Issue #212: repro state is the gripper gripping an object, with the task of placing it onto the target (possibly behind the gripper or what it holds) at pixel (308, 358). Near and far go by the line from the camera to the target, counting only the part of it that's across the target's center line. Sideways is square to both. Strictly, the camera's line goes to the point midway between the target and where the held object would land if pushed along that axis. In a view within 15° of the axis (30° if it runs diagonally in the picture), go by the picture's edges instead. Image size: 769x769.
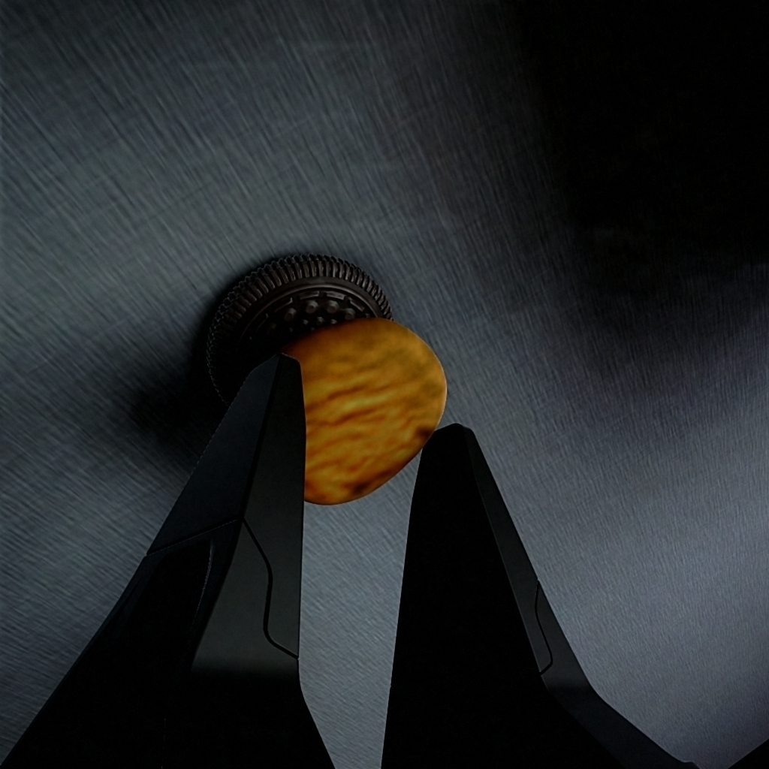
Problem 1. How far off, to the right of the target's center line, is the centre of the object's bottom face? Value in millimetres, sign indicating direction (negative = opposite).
0.4
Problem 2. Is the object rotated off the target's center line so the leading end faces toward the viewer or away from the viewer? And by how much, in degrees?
0°
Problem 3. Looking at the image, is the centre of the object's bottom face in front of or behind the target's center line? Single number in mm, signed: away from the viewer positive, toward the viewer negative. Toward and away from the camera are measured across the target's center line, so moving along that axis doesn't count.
2.7
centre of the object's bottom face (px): [342, 408]
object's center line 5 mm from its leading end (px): [351, 421]
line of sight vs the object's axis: 41°
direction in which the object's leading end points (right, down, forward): [-0.42, -0.52, 0.75]
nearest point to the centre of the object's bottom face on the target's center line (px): [335, 400]
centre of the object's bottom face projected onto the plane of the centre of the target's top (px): [315, 366]
